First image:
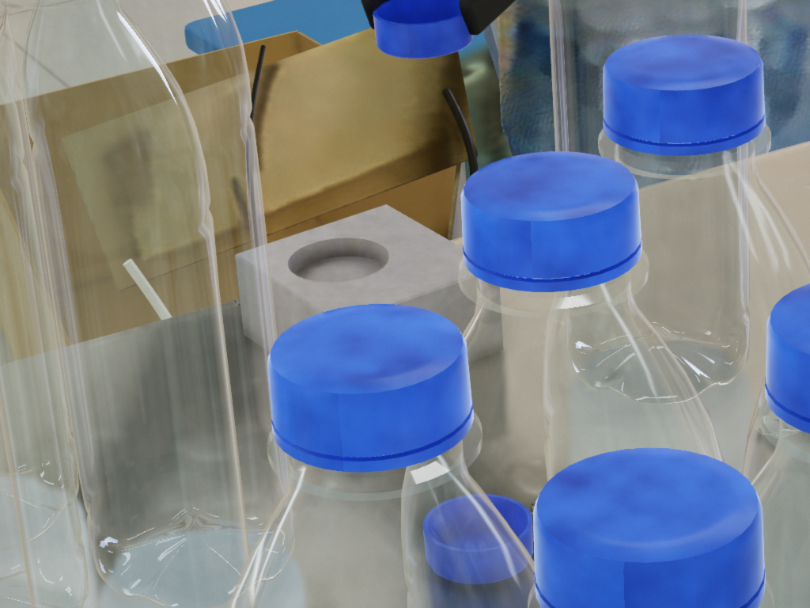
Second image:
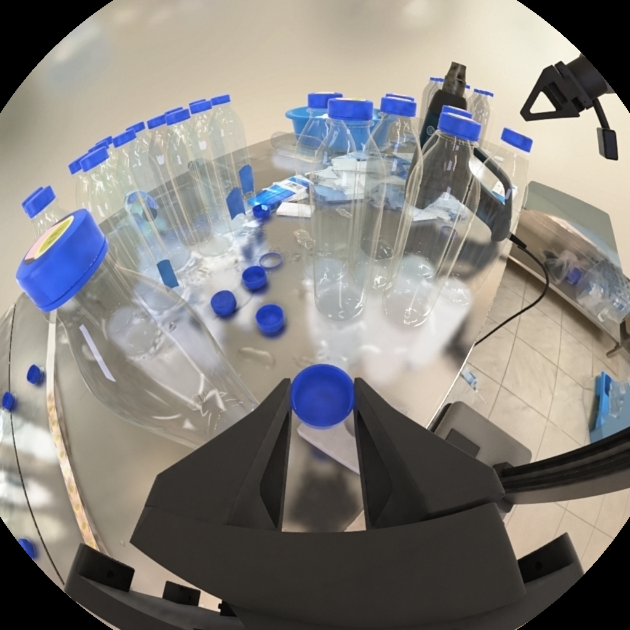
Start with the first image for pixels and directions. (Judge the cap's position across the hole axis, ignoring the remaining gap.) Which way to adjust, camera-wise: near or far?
Far.
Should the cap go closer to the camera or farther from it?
Farther
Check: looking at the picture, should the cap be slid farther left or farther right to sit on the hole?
Farther left
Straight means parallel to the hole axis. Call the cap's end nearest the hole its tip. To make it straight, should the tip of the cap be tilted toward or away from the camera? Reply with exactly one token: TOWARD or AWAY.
AWAY
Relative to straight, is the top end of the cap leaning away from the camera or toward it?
It leans 2 degrees away from the camera.
